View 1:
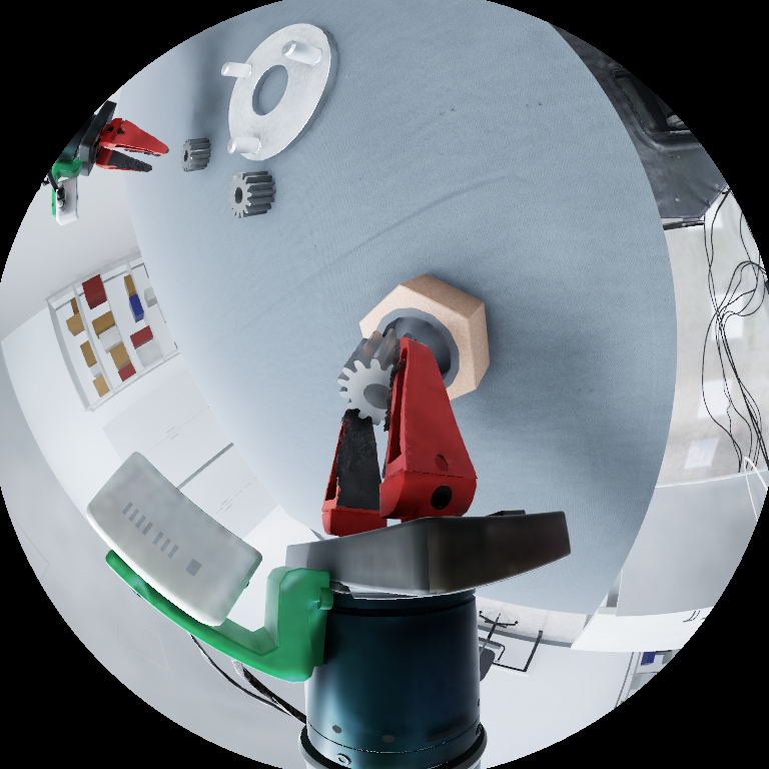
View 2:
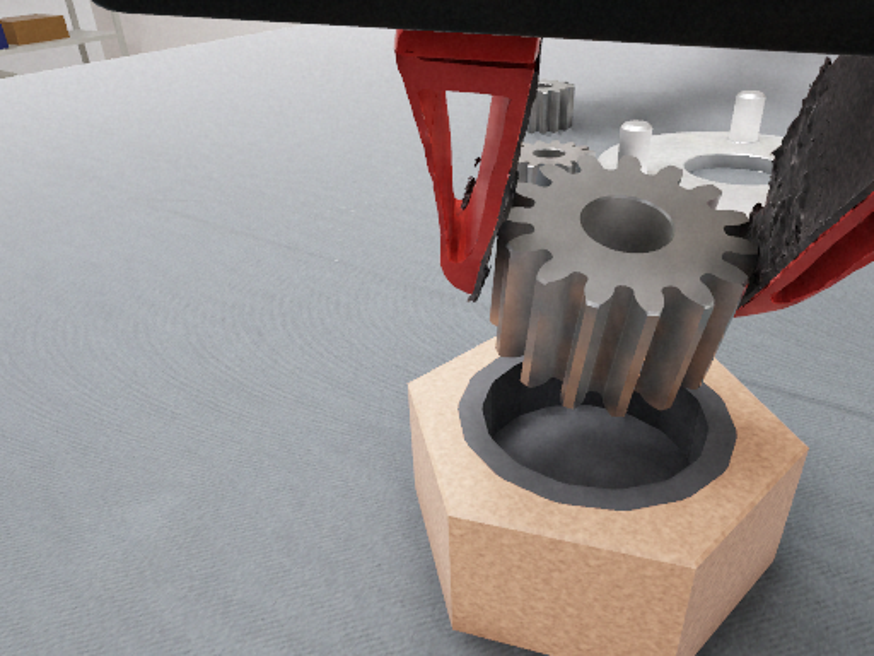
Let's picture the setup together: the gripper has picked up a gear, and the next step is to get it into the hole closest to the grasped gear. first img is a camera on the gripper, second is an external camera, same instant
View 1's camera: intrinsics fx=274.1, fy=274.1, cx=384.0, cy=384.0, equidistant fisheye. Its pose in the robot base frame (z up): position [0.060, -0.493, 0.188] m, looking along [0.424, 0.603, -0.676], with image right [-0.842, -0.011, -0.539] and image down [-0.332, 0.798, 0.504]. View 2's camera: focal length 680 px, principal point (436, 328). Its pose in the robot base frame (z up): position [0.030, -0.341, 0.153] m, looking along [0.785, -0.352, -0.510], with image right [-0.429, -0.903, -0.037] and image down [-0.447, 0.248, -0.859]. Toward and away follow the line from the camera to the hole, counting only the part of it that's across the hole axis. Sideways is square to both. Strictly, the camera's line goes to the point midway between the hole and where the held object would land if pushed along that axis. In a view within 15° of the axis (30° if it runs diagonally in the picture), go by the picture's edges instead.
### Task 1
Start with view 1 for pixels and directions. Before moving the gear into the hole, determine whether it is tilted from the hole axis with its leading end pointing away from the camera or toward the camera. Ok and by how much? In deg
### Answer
Away, 6°
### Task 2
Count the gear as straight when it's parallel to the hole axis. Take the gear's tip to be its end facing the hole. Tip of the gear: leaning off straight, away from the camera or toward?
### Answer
Away
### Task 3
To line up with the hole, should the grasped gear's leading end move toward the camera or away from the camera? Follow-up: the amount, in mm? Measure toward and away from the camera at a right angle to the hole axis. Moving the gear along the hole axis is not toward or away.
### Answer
Toward, 0.1 mm
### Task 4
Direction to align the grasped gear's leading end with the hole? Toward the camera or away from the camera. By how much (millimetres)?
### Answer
Toward, 0.1 mm
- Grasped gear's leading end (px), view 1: (394, 364)
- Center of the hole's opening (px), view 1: (414, 353)
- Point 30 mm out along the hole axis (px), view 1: (385, 379)
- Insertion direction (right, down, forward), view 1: [0.54, -0.50, 0.68]
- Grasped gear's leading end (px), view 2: (599, 328)
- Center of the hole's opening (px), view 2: (592, 410)
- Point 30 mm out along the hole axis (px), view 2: (605, 278)
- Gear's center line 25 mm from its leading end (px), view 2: (626, 225)
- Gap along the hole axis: 17.8 mm
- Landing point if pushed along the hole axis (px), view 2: (591, 402)
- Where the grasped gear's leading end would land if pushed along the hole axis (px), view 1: (410, 350)
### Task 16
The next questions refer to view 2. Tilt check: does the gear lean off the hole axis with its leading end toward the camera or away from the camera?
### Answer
Away
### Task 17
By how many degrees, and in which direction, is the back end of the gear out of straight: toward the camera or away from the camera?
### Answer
15°, toward the camera
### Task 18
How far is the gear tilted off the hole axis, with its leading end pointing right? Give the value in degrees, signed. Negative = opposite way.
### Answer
-6
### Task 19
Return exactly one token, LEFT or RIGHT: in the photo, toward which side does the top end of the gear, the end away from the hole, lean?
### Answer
RIGHT
